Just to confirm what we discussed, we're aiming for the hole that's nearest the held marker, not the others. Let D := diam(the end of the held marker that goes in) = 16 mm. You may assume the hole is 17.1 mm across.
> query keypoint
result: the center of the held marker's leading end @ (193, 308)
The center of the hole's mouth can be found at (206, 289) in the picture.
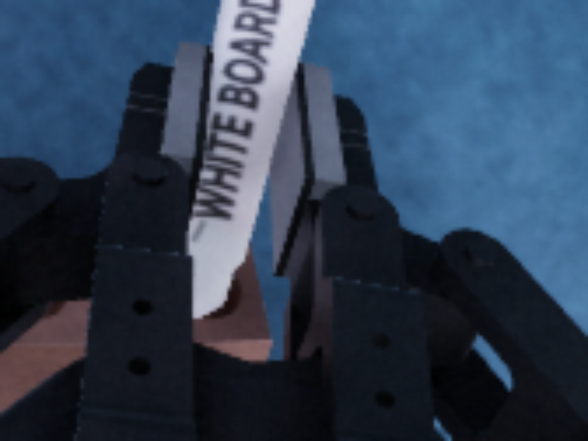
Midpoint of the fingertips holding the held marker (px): (242, 114)
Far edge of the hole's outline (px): (212, 263)
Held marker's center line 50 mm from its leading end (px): (236, 130)
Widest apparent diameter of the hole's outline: 73 px
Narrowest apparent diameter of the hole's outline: 56 px
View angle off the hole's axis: 40 degrees
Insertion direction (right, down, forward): [-0.15, 0.71, 0.69]
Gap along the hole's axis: 1 mm
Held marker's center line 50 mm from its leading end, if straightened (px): (231, 146)
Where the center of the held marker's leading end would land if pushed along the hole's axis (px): (192, 311)
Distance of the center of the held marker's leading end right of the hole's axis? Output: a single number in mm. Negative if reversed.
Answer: -2
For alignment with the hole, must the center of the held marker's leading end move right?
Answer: Yes
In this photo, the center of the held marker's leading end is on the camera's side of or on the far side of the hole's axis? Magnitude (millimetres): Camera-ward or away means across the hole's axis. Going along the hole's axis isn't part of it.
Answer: Camera's side, 7 mm
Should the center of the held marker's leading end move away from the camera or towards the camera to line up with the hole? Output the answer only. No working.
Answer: Away
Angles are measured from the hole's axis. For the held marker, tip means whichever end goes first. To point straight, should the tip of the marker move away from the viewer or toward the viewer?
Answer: away
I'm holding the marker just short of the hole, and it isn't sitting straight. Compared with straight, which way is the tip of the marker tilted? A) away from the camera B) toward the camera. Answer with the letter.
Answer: B
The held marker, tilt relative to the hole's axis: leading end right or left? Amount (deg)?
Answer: 0 degrees
